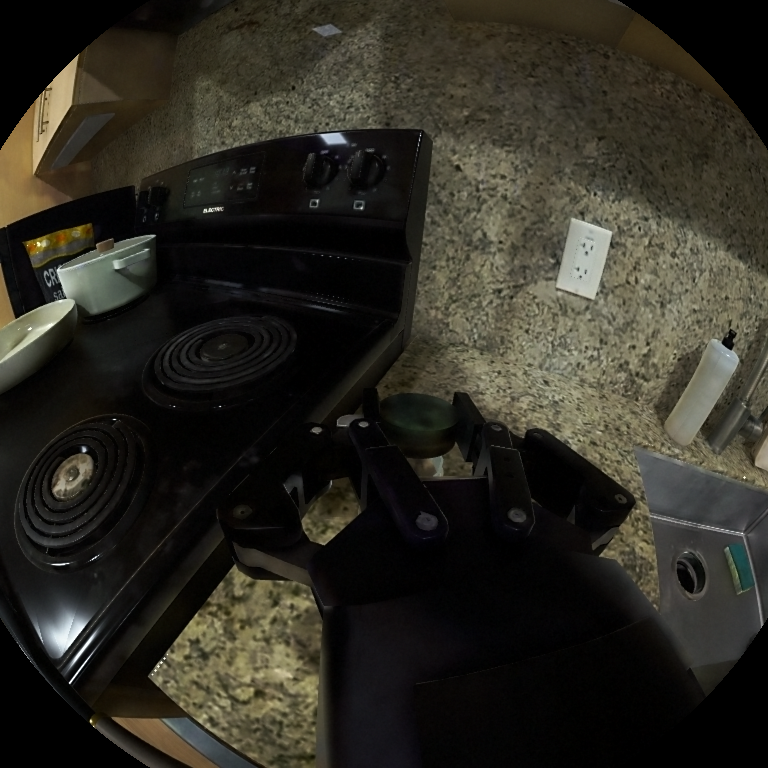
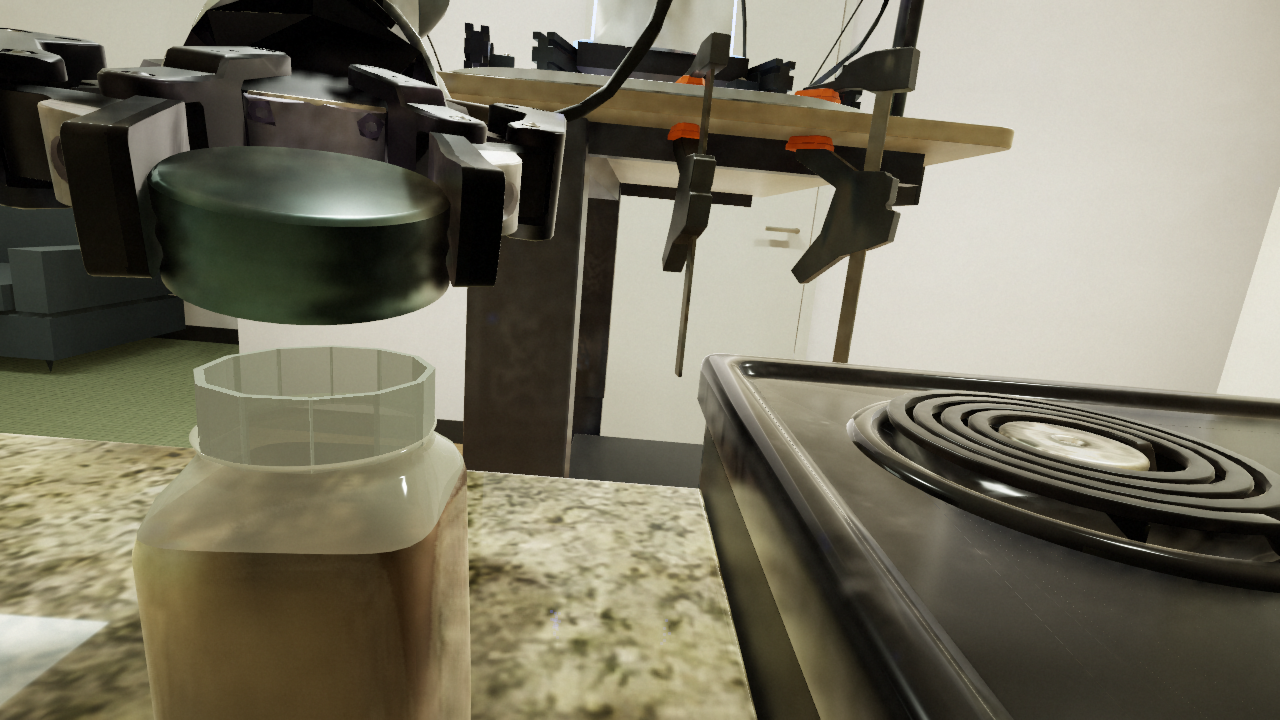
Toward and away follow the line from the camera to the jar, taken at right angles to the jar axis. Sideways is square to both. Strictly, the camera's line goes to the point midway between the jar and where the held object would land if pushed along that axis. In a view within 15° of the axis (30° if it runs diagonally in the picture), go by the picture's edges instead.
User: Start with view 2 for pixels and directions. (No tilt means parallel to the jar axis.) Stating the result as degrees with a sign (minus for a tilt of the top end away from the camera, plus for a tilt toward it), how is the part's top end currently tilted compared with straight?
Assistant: +15°
